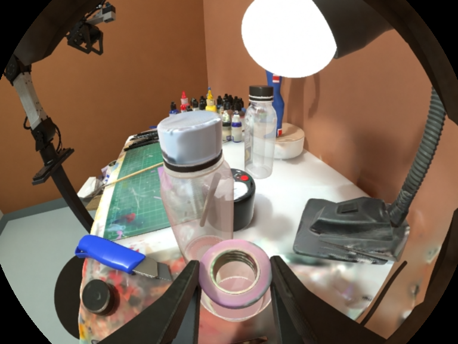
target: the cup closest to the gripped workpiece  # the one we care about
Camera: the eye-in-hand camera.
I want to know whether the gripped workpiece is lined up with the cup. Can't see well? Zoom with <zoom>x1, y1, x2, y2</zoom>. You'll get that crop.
<zoom>160, 184, 320, 344</zoom>
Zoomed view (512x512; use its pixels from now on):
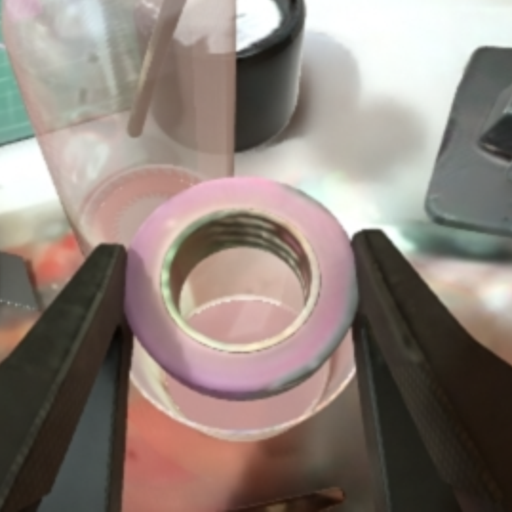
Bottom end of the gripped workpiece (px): (241, 302)
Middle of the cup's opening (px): (241, 312)
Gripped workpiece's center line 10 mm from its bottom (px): (241, 288)
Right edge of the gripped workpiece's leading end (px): (346, 293)
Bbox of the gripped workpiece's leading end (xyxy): [137, 212, 346, 400]
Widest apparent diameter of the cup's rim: 251 px
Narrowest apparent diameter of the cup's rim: 220 px
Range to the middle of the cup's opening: 12.2 cm
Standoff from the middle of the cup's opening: 0.56 cm
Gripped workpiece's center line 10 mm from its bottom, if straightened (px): (241, 284)
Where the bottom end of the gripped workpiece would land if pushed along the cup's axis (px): (242, 310)
